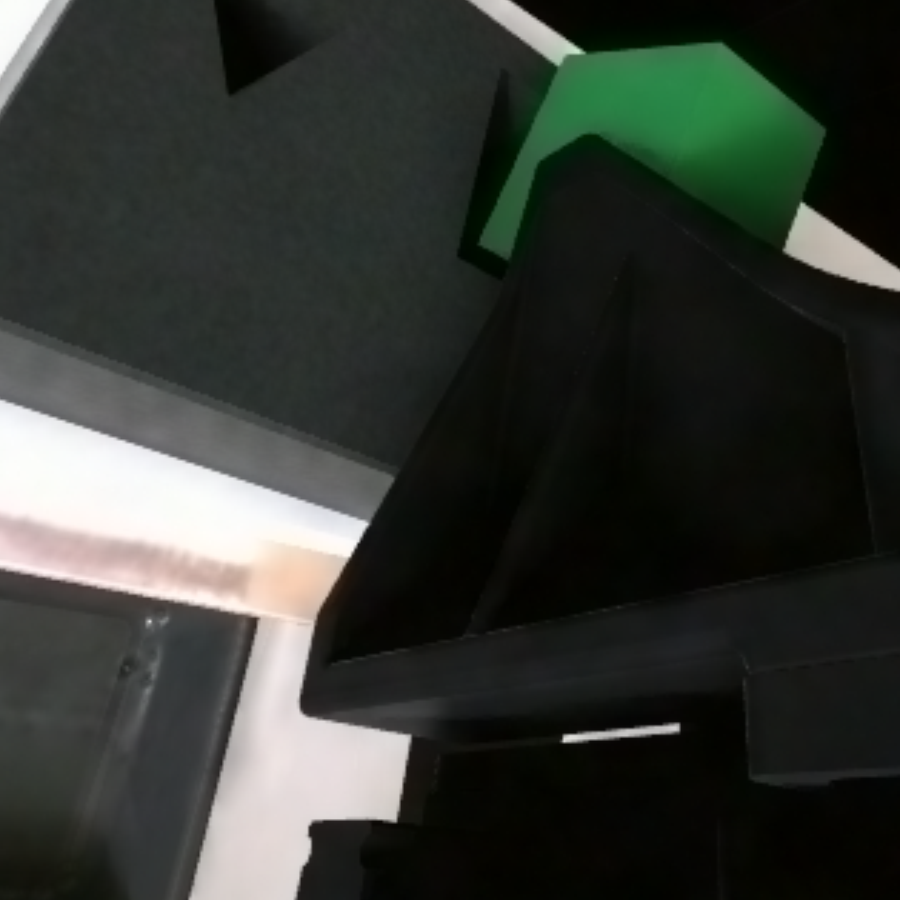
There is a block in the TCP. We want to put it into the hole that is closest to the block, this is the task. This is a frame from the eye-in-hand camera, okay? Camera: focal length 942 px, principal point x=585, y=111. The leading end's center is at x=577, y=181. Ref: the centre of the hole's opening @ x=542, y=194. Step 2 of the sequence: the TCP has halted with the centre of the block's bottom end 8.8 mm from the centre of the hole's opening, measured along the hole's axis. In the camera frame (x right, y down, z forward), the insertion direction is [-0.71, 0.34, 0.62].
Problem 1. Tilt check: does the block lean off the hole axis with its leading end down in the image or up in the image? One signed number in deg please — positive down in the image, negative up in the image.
-16
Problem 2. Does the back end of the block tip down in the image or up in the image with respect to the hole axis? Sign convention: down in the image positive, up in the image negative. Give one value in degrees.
16
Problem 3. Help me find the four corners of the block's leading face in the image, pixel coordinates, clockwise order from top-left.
x=564, y=54, x=663, y=126, x=589, y=304, x=477, y=244
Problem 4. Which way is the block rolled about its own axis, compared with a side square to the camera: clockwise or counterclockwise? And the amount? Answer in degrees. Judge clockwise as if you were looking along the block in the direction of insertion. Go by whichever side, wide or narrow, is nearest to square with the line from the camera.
22° clockwise
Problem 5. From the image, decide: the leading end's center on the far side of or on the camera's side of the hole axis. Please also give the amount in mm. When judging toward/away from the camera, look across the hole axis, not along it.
0.1 mm to the far side
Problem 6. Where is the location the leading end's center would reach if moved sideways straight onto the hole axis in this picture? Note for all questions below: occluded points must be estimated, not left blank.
x=576, y=179
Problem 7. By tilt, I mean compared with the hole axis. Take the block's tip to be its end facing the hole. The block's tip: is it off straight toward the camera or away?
Away, by 17°.
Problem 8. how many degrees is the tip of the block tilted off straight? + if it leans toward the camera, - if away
-17°
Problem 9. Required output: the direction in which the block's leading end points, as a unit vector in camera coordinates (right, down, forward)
[-0.59, 0.00, 0.81]
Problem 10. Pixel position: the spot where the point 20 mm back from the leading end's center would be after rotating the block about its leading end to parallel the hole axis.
x=662, y=144
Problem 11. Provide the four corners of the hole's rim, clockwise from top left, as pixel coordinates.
x=501, y=67, x=610, y=144, x=585, y=326, x=456, y=256
